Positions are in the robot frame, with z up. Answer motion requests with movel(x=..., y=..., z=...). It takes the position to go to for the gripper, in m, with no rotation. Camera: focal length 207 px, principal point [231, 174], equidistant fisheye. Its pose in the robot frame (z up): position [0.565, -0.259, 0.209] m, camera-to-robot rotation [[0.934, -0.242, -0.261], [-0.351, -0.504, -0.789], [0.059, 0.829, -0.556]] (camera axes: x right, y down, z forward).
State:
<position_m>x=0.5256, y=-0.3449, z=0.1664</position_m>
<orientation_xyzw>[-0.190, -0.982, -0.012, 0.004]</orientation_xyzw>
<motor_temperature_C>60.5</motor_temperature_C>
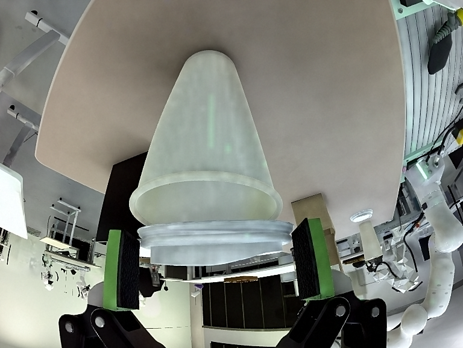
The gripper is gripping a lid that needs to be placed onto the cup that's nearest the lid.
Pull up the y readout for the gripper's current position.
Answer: -0.3449
